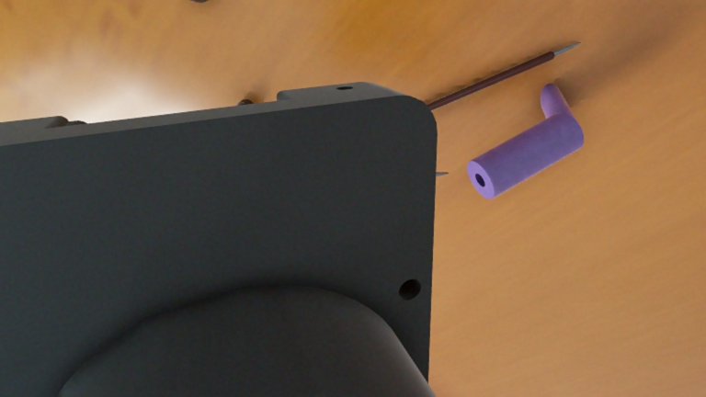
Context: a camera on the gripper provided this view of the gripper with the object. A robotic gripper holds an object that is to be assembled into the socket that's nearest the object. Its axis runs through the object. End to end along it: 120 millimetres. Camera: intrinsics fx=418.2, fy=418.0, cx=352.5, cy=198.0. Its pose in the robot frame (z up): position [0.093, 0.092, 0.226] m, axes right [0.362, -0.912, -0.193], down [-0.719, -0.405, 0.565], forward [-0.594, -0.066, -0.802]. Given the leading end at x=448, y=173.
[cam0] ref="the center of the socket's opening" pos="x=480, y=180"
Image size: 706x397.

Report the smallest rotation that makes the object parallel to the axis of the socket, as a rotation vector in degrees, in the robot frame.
[12, -3, 17]
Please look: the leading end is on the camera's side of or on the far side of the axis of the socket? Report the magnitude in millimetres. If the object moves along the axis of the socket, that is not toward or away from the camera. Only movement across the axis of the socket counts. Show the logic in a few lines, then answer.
Leading end at x=448, y=173, socket at x=480, y=180
Gap along the axis ≈ 7.4 mm
Pushed straight in, it lands at x=464, y=164
Its miss has a component of 5.7 px away from the camera
Scale that way ≈ 1.01 px/mm
Offset = 5.7 / 1.01 = 5.6 mm
Answer: far side, 5.6 mm
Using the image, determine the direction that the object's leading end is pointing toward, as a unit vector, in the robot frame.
[0.33, -0.85, -0.40]
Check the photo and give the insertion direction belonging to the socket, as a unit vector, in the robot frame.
[0.58, -0.61, -0.54]
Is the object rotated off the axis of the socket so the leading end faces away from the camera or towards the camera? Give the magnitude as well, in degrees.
away, 6°
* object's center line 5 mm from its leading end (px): x=437, y=174
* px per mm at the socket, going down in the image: 2.6
